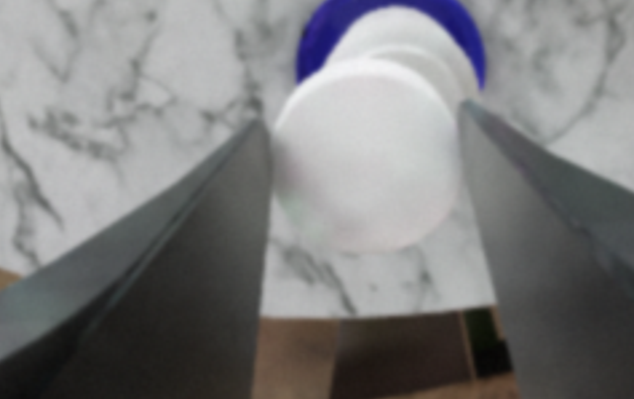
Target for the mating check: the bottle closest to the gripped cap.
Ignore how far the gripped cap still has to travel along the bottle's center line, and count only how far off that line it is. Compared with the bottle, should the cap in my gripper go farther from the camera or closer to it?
It should go closer to the camera.

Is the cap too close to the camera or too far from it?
Too far

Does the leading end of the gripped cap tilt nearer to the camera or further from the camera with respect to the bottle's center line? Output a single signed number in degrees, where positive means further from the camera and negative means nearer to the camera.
-4
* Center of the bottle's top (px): (397, 120)
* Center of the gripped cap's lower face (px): (365, 146)
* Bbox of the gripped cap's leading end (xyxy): [276, 58, 454, 225]
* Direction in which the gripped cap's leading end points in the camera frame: [0.02, -0.31, 0.95]
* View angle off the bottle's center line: 16°

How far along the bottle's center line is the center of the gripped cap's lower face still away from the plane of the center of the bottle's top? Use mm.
Hard to tell from this far: about 4 to 21 mm. A closer look would help.
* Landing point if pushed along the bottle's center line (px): (368, 128)
